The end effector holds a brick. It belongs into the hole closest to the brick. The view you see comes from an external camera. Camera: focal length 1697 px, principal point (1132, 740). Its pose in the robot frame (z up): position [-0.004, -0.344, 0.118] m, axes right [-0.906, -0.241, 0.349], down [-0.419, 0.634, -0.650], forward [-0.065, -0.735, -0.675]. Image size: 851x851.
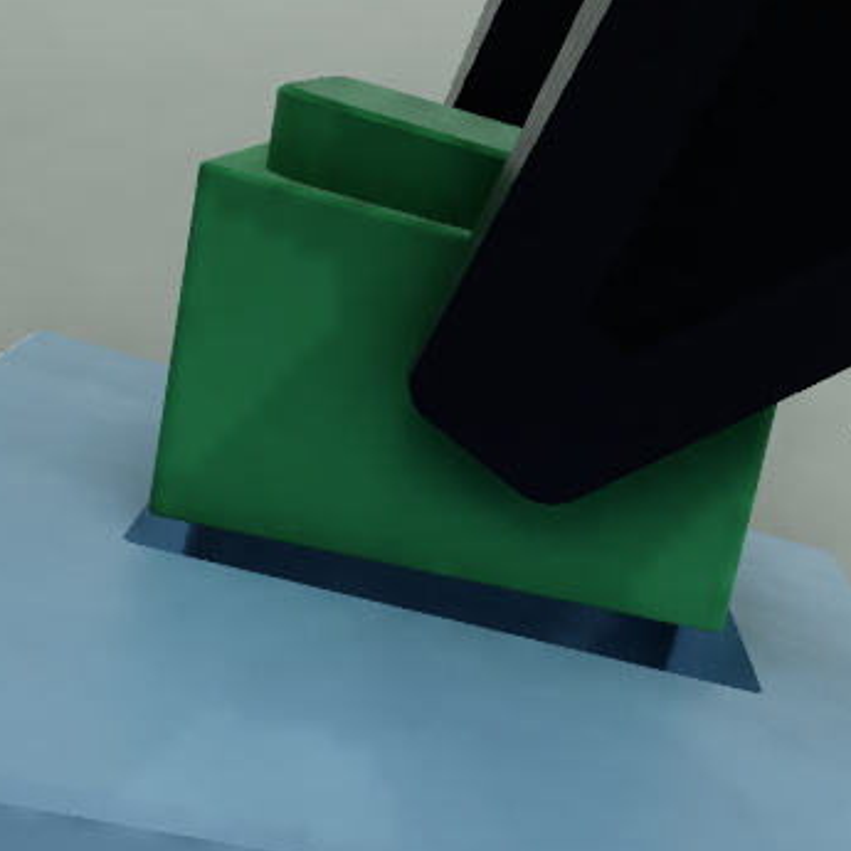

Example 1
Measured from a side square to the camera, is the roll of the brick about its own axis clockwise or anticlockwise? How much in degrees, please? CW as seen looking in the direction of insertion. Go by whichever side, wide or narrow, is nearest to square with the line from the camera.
1° clockwise
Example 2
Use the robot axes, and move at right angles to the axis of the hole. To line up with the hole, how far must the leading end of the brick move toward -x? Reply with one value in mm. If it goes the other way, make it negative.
1.1
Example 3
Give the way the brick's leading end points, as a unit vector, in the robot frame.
[-0.13, 0.44, -0.89]
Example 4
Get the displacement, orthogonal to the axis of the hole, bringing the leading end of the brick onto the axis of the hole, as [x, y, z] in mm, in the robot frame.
[-1.1, 1.2, 0.7]
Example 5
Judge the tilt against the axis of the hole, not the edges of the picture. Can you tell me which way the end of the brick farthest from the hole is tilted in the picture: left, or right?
Left
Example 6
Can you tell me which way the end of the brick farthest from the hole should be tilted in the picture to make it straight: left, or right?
Right
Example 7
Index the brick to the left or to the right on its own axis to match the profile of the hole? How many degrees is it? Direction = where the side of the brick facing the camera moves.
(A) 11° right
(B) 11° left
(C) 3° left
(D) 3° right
D
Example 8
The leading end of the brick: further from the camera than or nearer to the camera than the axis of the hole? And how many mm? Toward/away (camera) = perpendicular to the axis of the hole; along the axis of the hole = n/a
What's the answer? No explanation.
1.7 mm further
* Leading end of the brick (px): (470, 511)
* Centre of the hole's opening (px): (470, 541)
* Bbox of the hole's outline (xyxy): [120, 408, 764, 695]
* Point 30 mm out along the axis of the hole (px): (594, 85)
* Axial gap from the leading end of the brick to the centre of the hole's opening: 1.6 mm
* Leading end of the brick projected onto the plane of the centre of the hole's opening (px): (464, 533)
